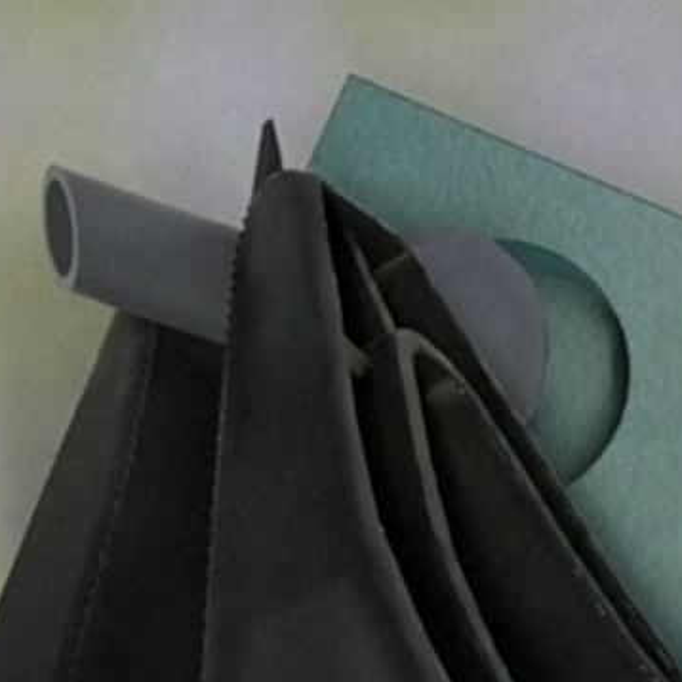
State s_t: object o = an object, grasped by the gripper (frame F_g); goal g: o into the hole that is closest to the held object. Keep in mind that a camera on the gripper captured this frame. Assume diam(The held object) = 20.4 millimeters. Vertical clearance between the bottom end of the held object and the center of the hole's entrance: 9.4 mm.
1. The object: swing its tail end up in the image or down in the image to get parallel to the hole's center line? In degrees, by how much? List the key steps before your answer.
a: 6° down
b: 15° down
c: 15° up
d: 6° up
Leading end at [430, 353]
30 mm back along its center line: [222, 283]
If it were straight, that would be at [347, 328]
The difference has a component of 48.8 px up in the image
At about 16.29 px/mm, that's 48.8 / 16.29 = 3.0 mm
Its tail end leans asin(3.0 / 30) = 6° that way, so its leading end points down in the image
Answer: a
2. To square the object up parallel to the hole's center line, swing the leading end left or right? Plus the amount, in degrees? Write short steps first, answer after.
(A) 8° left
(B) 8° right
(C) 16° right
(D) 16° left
Leading end at [430, 353]
30 mm back along its center line: [222, 283]
If it were straight, that would be at [347, 328]
The difference has a component of 130.0 px left
At about 15.72 px/mm, that's 130.0 / 15.72 = 8.3 mm
Its tail end leans asin(8.3 / 30) = 16° that way, so its leading end points right
Answer: D
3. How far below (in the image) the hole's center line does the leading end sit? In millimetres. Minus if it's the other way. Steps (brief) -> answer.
Leading end at [430, 353], hole at [493, 373]
Gap along the axis ≈ 9.4 mm
Pushed straight in, it lands at [448, 359]
Its miss has a component of 14.3 px up in the image
Scale that way ≈ 11.53 px/mm
Offset = 14.3 / 11.53 = 1.2 mm
Answer: -1.2
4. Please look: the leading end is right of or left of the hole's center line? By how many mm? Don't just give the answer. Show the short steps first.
Leading end at [430, 353], hole at [493, 373]
Gap along the axis ≈ 9.4 mm
Pushed straight in, it lands at [448, 359]
Its miss has a component of 44.9 px left
Scale that way ≈ 11.46 px/mm
Offset = 44.9 / 11.46 = 3.9 mm
Answer: Left, 3.9 mm
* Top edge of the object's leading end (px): [435, 229]
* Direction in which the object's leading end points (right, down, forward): [0.49, 0.10, 0.87]
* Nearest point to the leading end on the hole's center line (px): [478, 368]
